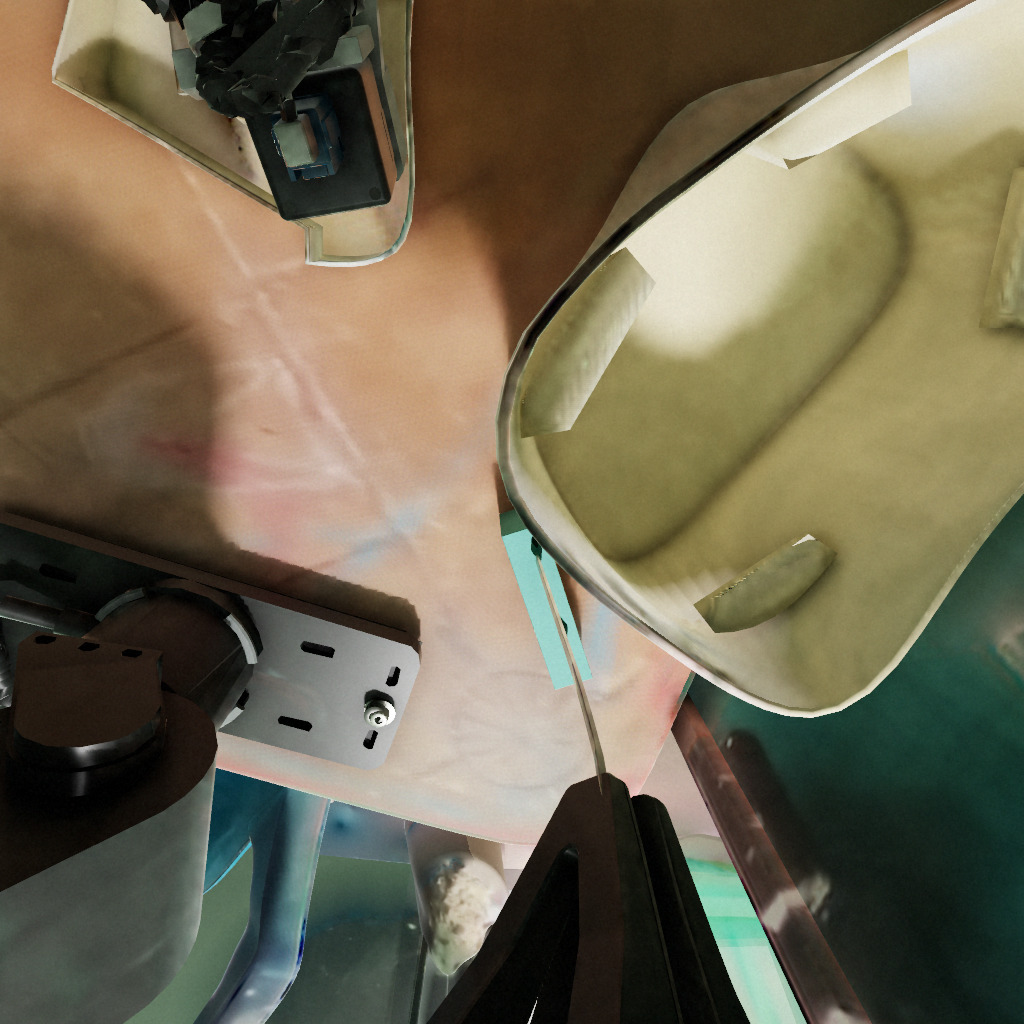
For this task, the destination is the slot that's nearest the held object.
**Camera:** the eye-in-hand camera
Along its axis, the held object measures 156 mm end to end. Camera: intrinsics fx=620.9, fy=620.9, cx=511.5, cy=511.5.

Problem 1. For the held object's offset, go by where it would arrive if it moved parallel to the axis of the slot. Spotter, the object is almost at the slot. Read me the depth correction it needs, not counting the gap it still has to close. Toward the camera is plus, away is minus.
+4.9 mm
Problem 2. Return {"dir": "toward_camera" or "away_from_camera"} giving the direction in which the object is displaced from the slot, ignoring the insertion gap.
{"dir": "away_from_camera"}
